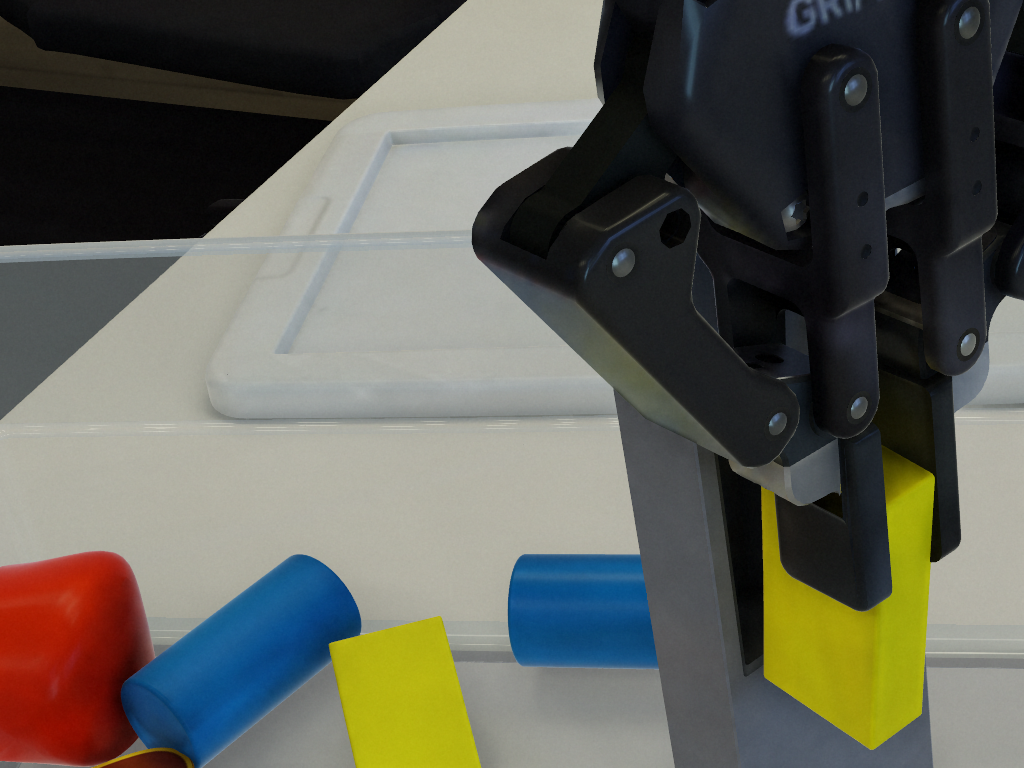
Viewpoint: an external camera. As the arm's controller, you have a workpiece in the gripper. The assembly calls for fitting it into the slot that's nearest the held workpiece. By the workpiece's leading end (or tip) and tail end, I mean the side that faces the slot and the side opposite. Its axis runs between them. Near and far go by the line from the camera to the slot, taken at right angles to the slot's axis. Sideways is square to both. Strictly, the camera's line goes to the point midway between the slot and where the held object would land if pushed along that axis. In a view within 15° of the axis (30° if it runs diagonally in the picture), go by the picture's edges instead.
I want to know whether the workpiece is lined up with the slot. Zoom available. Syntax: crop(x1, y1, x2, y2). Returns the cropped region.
crop(424, 168, 1024, 768)
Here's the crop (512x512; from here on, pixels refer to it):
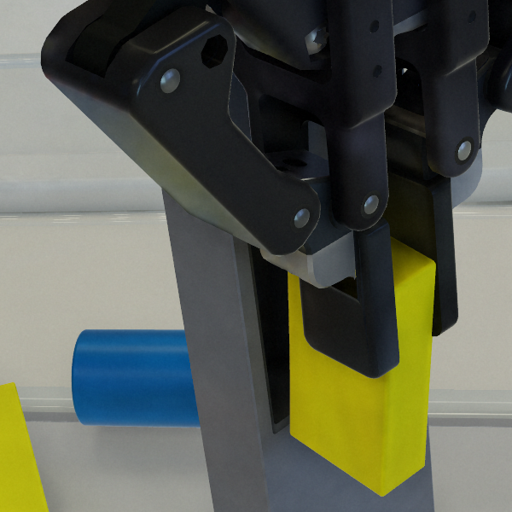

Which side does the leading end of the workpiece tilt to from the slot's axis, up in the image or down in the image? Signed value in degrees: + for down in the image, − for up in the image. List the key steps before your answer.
Leading end at (310, 323)
20 mm back along its center line: (377, 365)
If it were straight, that would be at (376, 359)
The difference has a component of 5.3 px down in the image
At about 4.63 px/mm, that's 5.3 / 4.63 = 1.1 mm
Its tail end leans asin(1.1 / 20) = 3° that way, so its leading end points up in the image
=> -3

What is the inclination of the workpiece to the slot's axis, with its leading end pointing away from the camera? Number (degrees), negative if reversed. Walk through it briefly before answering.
If it were straight, the workpiece would be seen about 54° from end-on
It's seen about 58° from end-on
Its tail end leans 58 - 54 = 4° farther from the camera, so its leading end points closer to the camera
=> -4

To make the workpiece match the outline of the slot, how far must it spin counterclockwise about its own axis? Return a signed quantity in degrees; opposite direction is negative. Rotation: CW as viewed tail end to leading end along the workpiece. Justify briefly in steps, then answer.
Across its leading end, its midline runs from (286, 338) to (333, 307)
Matched to the slot, that would run from (286, 339) to (333, 307)
So it's rolled about 2° clockwise
=> 2
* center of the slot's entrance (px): (290, 298)
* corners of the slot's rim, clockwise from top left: (245, 202), (307, 163), (331, 384), (274, 425)
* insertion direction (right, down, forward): [-0.63, -0.34, 0.70]
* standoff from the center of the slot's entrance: 8.1 mm
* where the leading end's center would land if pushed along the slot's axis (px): (284, 309)
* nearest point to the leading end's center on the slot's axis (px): (316, 312)
